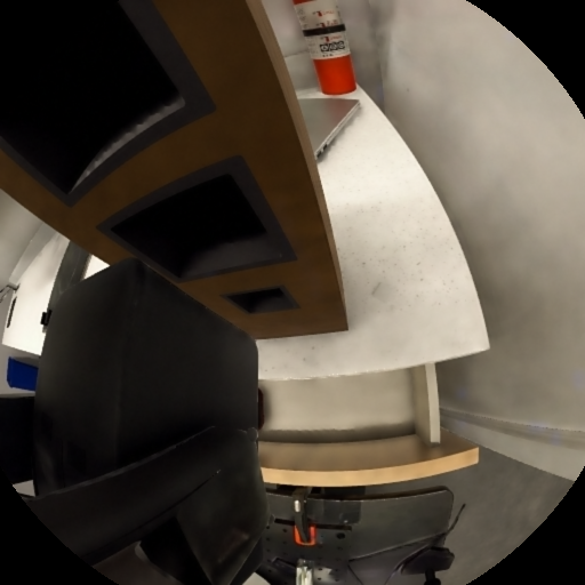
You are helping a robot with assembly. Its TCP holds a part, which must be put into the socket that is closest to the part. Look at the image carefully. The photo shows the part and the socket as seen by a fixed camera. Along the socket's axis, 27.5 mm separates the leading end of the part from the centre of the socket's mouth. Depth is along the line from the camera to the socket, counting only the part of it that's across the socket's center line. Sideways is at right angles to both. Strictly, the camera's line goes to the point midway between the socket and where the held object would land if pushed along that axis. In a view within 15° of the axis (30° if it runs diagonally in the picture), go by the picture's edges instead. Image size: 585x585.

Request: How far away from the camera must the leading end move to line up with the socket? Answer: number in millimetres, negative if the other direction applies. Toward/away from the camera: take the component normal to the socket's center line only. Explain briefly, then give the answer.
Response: Leading end at (149, 310), socket at (195, 241)
Gap along the axis ≈ 27.5 mm
Pushed straight in, it lands at (169, 226)
Its miss has a component of 8.2 px toward the camera
Scale that way ≈ 1.77 px/mm
Offset = 8.2 / 1.77 = 4.6 mm
Final answer: 4.6

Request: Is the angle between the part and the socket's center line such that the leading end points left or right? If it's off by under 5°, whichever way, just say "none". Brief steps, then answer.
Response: Leading end at (149, 310)
30 mm back along its center line: (134, 426)
If it were straight, that would be at (141, 426)
The difference has a component of 6.6 px left
At about 3.94 px/mm, that's 6.6 / 3.94 = 1.7 mm
Its tail end leans asin(1.7 / 30) = 3° that way, so its leading end points right
Final answer: none

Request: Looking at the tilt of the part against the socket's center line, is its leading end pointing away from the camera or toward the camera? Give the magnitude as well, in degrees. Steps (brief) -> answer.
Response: If it were straight, the part would be seen about 74° from end-on
It's seen about 71° from end-on
Its tail end leans 74 - 71 = 3° toward the camera, so its leading end points away from the camera
Final answer: Away, 3°

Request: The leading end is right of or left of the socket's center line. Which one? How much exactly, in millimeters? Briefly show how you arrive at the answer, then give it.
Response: Leading end at (149, 310), socket at (195, 241)
Gap along the axis ≈ 27.5 mm
Pushed straight in, it lands at (169, 226)
Its miss has a component of 28.6 px left
Scale that way ≈ 2.96 px/mm
Offset = 28.6 / 2.96 = 9.7 mm
Final answer: Left, 9.7 mm

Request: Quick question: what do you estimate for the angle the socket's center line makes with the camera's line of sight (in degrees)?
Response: 56°

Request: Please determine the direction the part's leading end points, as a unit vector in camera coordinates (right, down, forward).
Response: [-0.02, -0.89, 0.46]

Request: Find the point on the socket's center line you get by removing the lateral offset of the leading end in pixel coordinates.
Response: (182, 320)
